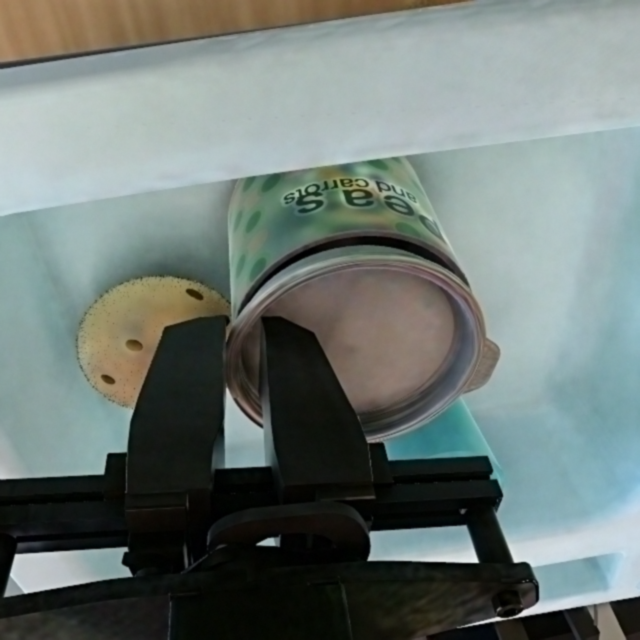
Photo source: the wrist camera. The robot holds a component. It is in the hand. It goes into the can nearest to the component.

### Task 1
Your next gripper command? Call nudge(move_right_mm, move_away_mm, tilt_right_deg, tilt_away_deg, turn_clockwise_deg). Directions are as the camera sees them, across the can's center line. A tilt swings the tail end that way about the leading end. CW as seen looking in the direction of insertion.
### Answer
nudge(1.3, 0.3, 0, 0, 0)
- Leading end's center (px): [351, 339]
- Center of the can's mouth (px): [354, 332]
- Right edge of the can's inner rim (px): [467, 305]
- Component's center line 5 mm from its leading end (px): [354, 352]
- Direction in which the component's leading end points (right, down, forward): [-0.12, -0.65, 0.75]
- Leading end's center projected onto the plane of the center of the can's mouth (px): [349, 333]
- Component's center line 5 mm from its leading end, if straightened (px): [354, 352]
